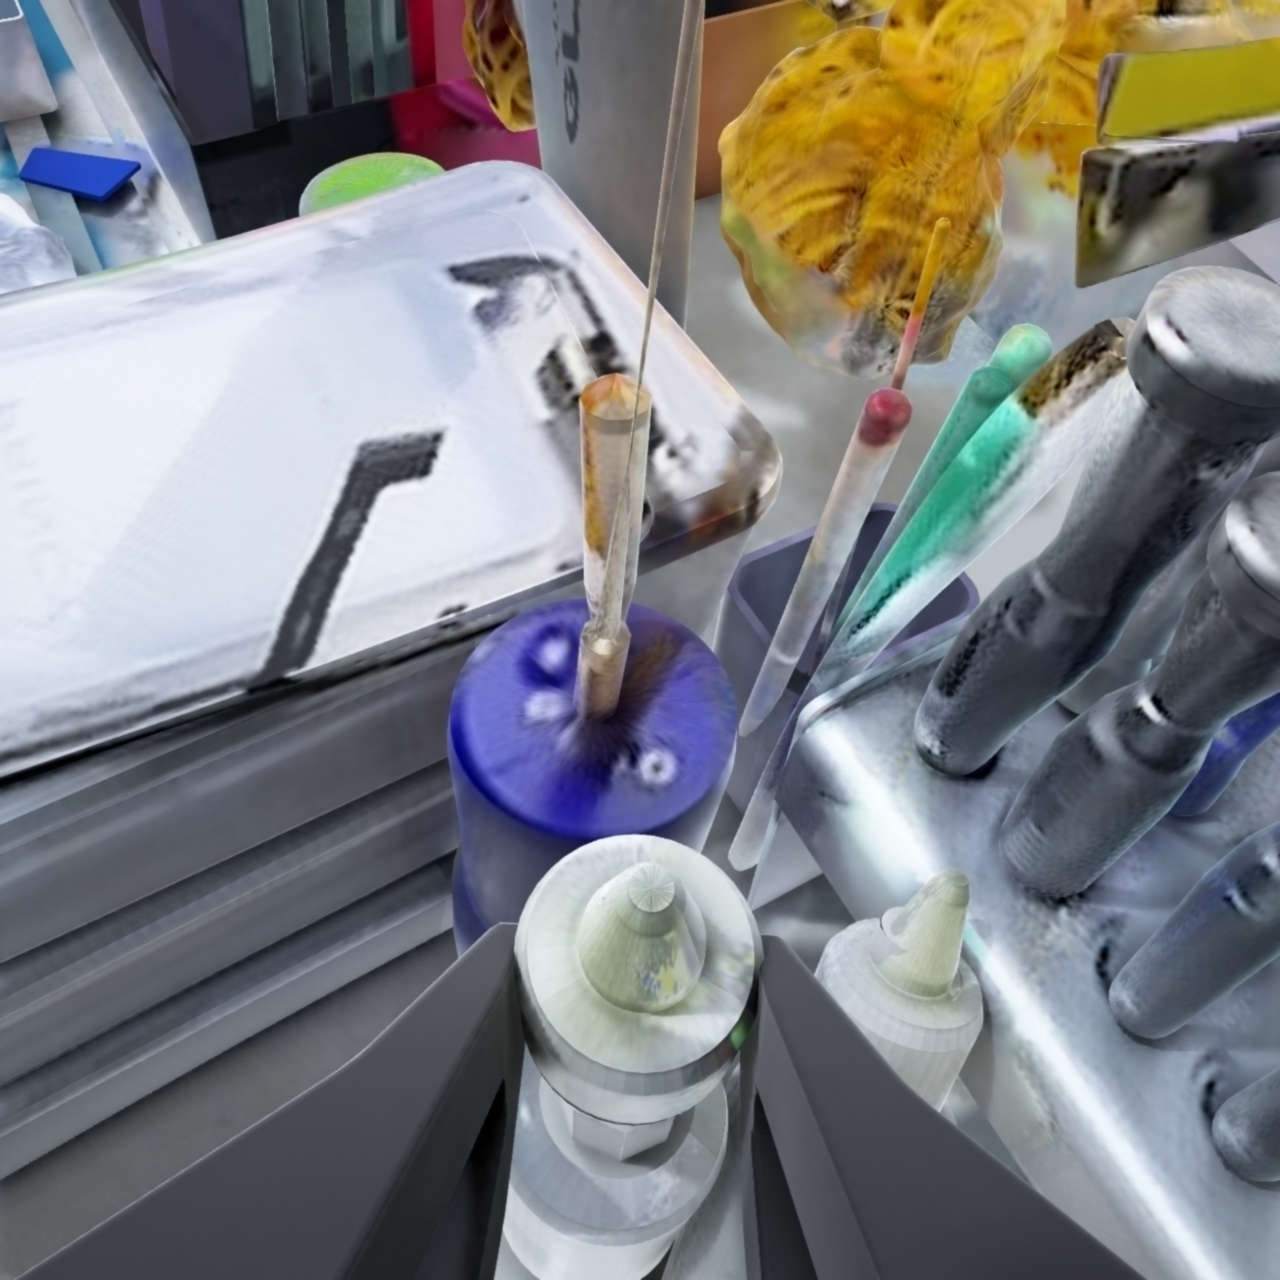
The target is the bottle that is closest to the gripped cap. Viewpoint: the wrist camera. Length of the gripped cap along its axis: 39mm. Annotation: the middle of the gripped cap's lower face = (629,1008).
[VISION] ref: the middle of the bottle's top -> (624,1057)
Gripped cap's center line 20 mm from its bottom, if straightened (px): (640,941)
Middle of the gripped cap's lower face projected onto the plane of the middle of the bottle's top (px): (616,1086)
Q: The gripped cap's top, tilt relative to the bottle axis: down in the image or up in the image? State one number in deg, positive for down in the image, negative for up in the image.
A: 3
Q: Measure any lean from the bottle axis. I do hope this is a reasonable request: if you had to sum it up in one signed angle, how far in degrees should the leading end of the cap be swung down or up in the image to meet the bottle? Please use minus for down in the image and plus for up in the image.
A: -3°
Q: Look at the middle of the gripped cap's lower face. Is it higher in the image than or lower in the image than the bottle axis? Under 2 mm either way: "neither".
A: Lower
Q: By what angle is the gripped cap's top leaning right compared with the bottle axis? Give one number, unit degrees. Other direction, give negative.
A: -1
